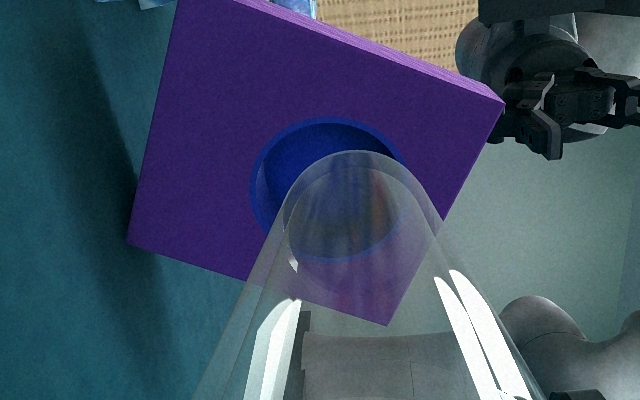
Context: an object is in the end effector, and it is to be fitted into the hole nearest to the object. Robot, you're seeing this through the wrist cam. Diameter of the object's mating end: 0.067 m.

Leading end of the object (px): [355, 222]
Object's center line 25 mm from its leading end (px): [356, 240]
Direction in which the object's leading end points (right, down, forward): [0.05, -0.26, 0.96]
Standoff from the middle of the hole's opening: 8.6 mm
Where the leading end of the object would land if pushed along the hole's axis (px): [355, 213]
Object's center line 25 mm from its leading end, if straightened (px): [357, 251]
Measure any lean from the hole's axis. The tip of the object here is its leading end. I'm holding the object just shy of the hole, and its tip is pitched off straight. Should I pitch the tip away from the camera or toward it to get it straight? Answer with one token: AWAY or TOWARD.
TOWARD
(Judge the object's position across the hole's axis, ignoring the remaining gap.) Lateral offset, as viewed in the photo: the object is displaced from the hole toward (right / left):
Right
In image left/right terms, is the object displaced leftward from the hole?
No
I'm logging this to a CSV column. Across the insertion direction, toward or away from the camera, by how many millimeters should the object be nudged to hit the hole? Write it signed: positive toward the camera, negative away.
9.5
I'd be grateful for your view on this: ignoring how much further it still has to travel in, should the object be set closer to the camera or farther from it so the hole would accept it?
closer
